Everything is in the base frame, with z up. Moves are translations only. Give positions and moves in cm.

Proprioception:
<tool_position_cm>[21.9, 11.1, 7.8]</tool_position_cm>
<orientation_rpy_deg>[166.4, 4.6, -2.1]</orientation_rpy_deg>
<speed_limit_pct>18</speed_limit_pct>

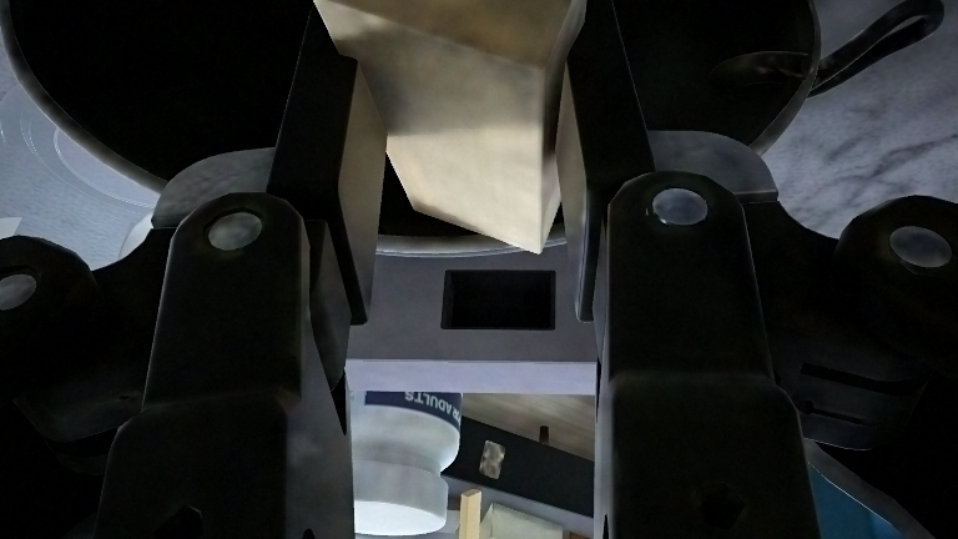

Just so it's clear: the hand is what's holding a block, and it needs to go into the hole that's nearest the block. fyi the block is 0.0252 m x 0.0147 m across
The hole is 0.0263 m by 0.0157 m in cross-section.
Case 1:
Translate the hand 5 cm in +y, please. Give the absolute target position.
[21.9, 16.1, 7.8]

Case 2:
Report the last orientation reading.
[166.4, 4.6, -2.1]
